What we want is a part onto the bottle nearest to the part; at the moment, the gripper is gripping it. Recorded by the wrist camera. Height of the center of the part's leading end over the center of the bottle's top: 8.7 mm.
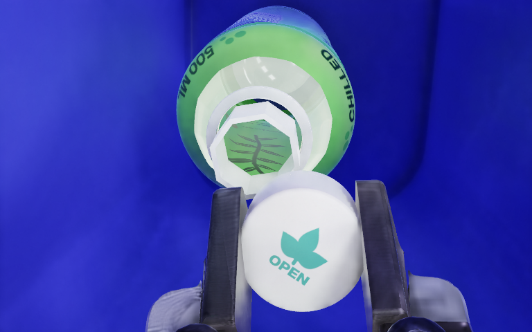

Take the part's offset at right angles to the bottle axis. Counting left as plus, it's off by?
-14 mm

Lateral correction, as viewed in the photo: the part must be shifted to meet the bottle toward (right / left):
Left
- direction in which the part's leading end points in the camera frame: [0.08, -0.18, 0.98]
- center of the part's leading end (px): [302, 226]

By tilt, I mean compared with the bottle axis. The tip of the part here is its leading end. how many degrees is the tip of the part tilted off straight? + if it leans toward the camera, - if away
-7.3°

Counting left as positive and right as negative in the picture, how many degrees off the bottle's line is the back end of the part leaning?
2.3°

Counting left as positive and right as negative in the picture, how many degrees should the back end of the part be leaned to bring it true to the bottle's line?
-2.3°
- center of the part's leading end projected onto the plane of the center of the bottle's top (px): [302, 213]
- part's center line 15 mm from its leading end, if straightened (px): [303, 251]

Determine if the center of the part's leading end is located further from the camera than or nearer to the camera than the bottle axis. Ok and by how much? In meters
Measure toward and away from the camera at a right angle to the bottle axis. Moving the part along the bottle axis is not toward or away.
0.015 m further

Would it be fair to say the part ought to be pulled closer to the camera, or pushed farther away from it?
pulled
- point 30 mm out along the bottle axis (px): [245, 197]
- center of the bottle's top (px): [254, 157]
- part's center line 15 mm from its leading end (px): [301, 243]
